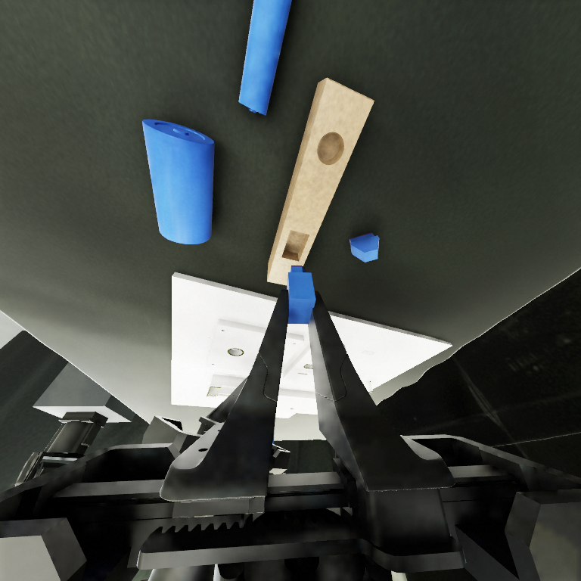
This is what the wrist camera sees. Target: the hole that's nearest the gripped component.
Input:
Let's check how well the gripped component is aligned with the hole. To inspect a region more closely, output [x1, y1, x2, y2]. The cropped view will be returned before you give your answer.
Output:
[220, 190, 360, 330]
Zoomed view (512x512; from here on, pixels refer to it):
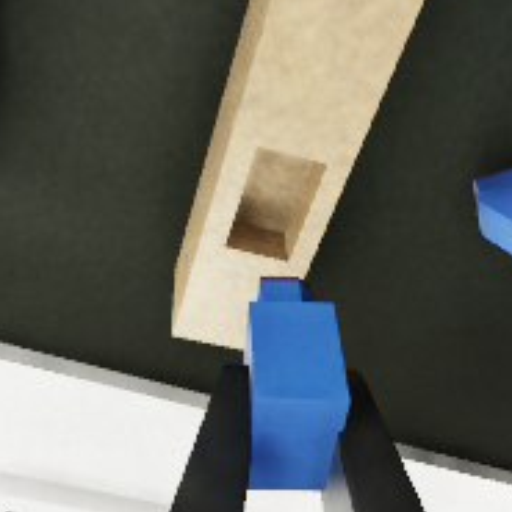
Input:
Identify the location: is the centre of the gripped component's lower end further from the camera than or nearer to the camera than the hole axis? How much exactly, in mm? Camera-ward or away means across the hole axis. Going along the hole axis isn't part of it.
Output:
further, 1.1 mm
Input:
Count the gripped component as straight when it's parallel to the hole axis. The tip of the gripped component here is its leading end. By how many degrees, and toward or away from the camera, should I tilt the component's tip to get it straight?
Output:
3 degrees, away from the camera.
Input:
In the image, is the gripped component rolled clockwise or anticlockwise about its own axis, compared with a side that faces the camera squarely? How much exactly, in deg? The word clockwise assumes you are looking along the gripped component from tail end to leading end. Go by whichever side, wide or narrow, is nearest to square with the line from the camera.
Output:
clockwise, 9 deg
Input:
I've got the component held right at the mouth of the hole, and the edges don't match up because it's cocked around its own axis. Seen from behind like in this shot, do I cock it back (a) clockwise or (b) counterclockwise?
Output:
a
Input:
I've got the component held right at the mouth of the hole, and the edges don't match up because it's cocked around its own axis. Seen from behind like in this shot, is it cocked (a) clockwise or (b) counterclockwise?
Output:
b
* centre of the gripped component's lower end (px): (280, 316)
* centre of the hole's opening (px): (273, 207)
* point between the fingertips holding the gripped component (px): (278, 377)
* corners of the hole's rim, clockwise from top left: (257, 145), (327, 164), (288, 262), (224, 247)
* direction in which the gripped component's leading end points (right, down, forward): [-0.04, -0.73, 0.68]
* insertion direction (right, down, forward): [-0.04, -0.69, 0.72]
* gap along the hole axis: 31.8 mm
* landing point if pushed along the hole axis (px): (269, 213)
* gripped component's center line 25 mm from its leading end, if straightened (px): (292, 431)
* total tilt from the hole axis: 3 deg
